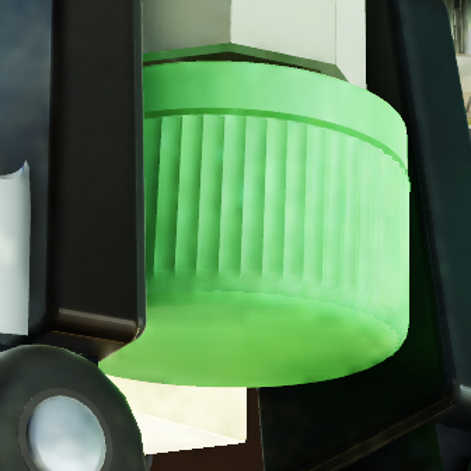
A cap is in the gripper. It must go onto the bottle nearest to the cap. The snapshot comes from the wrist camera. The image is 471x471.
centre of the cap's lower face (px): (227, 132)
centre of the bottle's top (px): (223, 101)
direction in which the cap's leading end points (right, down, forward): [0.00, -0.88, 0.48]
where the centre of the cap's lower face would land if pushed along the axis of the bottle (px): (228, 104)
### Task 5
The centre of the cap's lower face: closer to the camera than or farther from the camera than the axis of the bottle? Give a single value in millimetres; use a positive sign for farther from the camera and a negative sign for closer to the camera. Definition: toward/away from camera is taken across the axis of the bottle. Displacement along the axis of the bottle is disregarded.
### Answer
0
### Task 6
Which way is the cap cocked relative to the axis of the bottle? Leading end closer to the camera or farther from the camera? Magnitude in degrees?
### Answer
farther, 0.6°
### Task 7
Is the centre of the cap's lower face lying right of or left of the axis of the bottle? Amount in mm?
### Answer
0 mm
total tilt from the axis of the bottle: 0.6°
